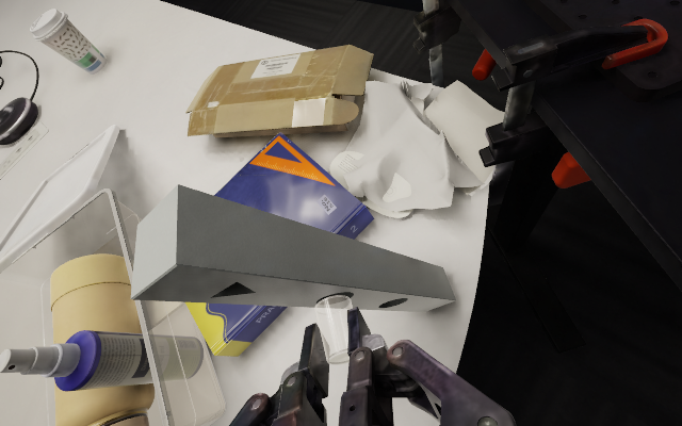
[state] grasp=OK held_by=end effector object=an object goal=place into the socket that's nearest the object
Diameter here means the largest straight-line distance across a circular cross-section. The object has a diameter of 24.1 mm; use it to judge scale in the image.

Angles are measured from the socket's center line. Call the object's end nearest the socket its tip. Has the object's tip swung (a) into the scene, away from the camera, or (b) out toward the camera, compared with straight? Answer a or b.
a

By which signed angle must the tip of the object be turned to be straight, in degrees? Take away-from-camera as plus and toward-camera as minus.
-13°

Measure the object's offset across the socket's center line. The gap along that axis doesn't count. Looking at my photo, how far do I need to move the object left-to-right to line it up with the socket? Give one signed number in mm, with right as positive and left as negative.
+2.2 mm

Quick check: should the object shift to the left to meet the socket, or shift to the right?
It should shift to the right.

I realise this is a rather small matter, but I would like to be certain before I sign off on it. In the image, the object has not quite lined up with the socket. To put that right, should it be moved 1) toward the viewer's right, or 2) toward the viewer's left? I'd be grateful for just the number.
1
